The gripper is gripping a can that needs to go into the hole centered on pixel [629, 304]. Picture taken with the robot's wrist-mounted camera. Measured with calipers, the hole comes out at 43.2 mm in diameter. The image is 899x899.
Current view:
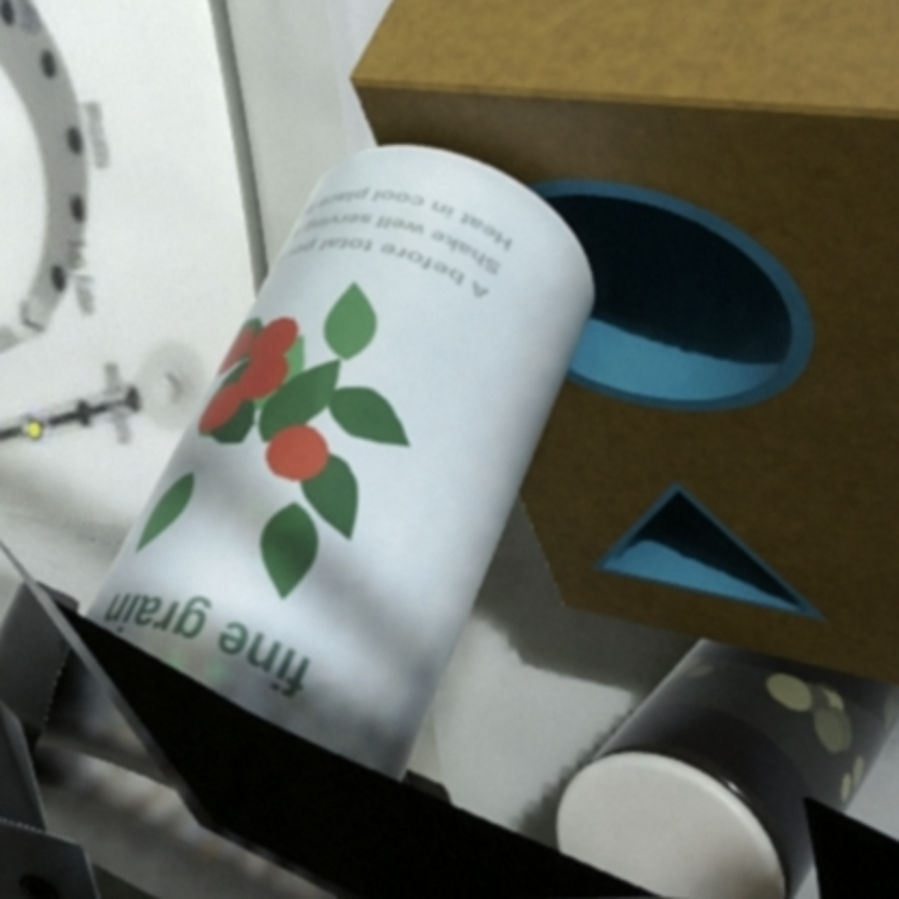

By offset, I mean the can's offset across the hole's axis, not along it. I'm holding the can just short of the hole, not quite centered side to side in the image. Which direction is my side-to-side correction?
Rightward.

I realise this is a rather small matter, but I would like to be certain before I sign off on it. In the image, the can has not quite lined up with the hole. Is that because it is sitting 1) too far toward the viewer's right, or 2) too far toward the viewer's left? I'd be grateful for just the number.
2

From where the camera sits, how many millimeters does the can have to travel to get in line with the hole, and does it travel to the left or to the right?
24.9 mm, to the right
